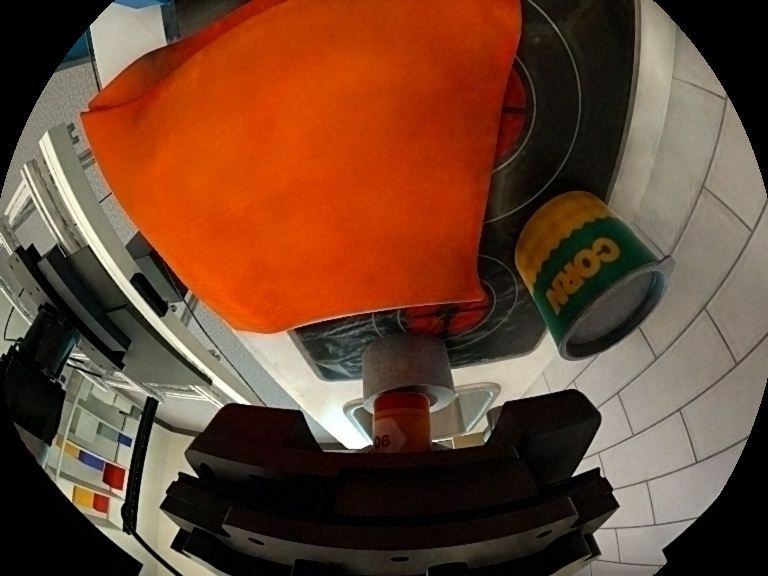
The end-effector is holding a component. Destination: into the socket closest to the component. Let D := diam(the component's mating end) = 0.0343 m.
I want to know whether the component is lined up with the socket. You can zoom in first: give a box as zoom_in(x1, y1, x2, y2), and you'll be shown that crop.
zoom_in(330, 350, 460, 480)
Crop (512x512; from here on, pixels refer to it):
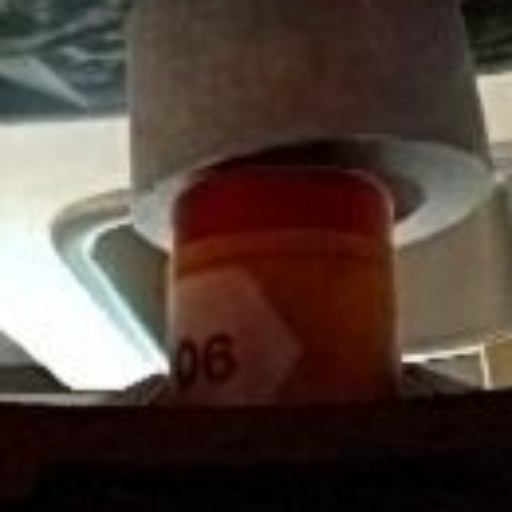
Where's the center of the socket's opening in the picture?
(315, 211)
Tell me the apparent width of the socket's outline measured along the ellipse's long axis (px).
224
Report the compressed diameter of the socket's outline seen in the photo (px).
73
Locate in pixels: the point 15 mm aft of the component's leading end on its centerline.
(283, 289)
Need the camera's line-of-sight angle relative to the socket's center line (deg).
71
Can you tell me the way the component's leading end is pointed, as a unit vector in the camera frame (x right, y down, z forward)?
[0.00, -0.73, 0.68]
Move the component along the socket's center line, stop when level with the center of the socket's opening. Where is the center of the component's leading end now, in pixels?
(280, 189)
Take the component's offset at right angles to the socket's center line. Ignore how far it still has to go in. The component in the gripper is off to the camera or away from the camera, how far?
To the camera, 12.6 mm.
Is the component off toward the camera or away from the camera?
toward the camera
